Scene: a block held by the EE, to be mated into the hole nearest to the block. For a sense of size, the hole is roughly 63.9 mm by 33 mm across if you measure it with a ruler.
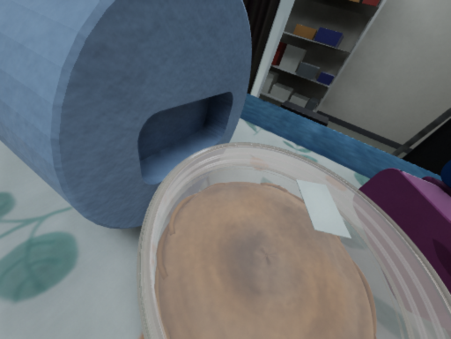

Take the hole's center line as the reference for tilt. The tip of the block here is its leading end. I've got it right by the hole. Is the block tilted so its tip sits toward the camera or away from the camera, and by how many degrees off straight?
Tip toward the camera, 11.3°

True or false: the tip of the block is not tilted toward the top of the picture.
True

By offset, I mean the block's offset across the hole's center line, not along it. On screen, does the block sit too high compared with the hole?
Yes

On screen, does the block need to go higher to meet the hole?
No

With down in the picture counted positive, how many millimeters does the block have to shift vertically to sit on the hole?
6 mm

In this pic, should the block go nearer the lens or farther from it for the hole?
Nearer
